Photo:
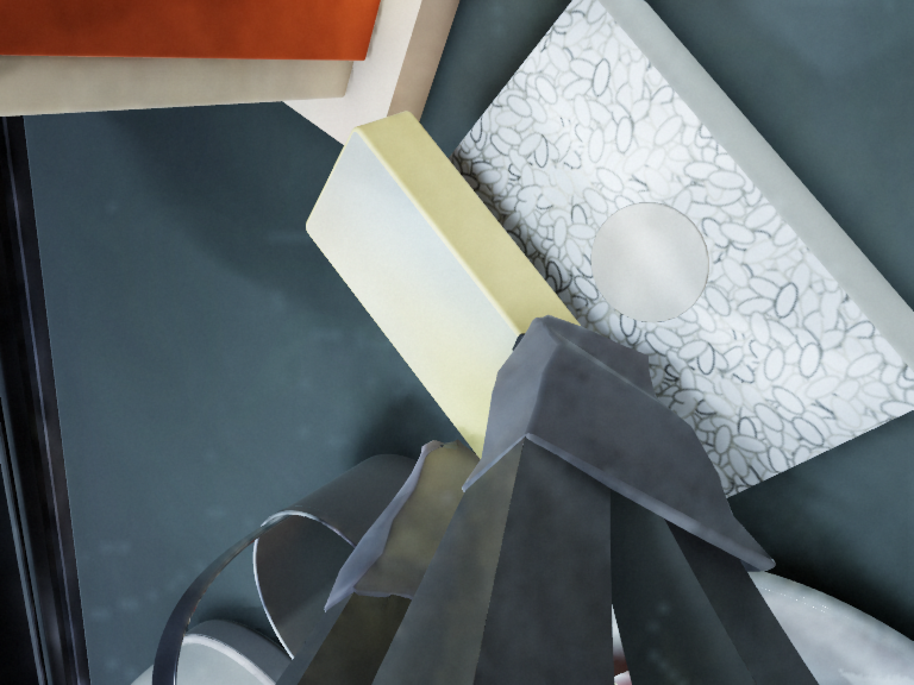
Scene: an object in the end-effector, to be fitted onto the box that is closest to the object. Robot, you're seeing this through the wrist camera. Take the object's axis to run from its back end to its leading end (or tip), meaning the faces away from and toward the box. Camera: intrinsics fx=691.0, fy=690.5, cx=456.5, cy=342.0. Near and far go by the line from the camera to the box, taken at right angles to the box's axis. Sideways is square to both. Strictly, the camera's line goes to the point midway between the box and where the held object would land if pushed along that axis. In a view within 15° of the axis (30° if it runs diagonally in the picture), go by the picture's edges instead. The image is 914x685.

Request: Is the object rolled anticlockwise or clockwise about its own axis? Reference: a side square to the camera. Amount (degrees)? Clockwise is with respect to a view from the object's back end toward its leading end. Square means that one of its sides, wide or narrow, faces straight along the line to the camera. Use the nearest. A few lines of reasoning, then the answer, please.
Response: Across its leading end, its midline runs from [377, 161] to [678, 546]
Square to the camera, that would run from [380, 155] to [671, 548]
So it's rolled about 2° anticlockwise
Answer: Anticlockwise, 2 degrees

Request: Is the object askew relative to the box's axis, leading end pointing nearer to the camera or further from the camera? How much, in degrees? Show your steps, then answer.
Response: Leading end at [522, 347]
10 mm back along its center line: [482, 376]
If it were straight, that would be at [487, 367]
The difference has a component of 9.4 px further from the camera
At about 5.2 px/mm, that's 9.4 / 5.2 = 1.8 mm
Its back end leans asin(1.8 / 10) = 10° that way, so its leading end points nearer to the camera
Answer: Nearer, 10 degrees

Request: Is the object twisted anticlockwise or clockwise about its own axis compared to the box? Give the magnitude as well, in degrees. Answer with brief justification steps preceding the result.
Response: Across its leading end, its midline runs from [377, 161] to [678, 546]
Matched to the box, that would run from [375, 164] to [682, 545]
So it's rolled about 1° clockwise
Answer: Clockwise, 1 degree

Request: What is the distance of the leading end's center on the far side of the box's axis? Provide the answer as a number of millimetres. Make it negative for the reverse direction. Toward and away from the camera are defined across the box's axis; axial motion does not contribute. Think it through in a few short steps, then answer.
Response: Leading end at [522, 347], box at [645, 264]
Gap along the axis ≈ 8.6 mm
Pushed straight on, it lands at [549, 332]
Its miss has a component of 116.8 px further from the camera
Scale that way ≈ 5.67 px/mm
Offset = 116.8 / 5.67 = 20.6 mm
Answer: 20.6

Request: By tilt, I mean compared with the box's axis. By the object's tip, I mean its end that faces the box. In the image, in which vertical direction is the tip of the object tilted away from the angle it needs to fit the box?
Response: Up

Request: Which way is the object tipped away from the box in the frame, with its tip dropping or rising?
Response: rising
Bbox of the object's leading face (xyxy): [350, 105, 743, 562]
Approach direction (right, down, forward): [0.59, -0.29, 0.75]
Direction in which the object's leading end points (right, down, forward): [0.65, -0.43, 0.62]
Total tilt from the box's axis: 12 degrees
